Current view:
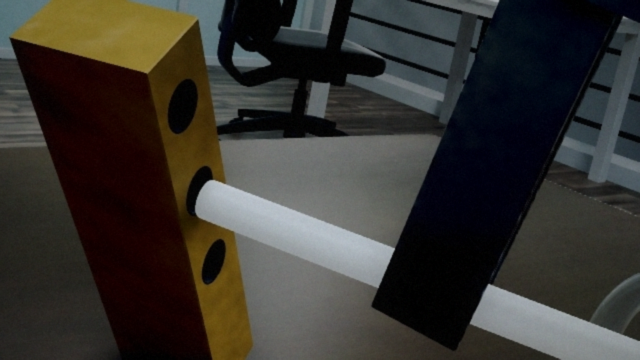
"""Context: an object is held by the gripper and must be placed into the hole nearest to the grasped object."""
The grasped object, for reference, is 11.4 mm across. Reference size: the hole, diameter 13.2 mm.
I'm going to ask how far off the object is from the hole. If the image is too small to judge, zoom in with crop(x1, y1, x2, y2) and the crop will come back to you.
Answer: crop(140, 100, 330, 290)
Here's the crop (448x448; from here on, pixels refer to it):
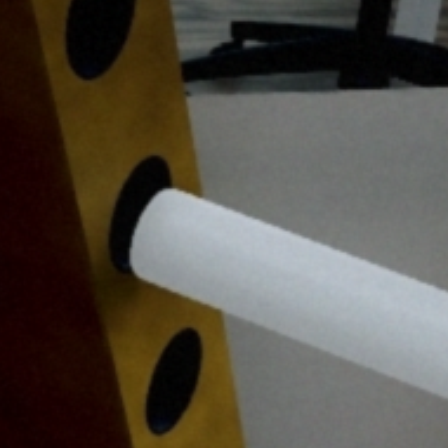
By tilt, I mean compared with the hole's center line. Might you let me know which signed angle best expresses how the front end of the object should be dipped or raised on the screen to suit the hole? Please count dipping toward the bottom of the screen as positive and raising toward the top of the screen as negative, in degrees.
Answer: +4°
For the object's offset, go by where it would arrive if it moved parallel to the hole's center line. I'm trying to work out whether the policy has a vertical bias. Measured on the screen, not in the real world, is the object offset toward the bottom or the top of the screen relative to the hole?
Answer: Bottom
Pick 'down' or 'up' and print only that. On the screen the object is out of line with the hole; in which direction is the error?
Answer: down
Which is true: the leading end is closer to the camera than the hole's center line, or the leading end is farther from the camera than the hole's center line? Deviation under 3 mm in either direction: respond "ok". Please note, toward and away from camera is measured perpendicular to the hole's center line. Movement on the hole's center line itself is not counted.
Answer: ok
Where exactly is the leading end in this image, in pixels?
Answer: (152, 231)
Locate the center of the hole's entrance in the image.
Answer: (141, 214)
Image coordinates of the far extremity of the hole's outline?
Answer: (163, 221)
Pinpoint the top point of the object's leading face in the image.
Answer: (169, 186)
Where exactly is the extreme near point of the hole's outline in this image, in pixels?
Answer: (117, 206)
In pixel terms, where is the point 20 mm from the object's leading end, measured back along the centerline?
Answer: (299, 288)
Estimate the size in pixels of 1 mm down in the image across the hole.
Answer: 8.4
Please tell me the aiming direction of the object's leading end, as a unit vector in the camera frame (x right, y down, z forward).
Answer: [-0.90, -0.32, 0.30]
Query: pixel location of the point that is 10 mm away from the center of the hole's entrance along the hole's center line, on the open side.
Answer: (214, 236)
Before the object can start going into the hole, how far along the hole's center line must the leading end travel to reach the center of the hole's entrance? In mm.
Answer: 1.9 mm
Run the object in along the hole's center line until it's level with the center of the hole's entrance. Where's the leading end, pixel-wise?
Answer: (138, 227)
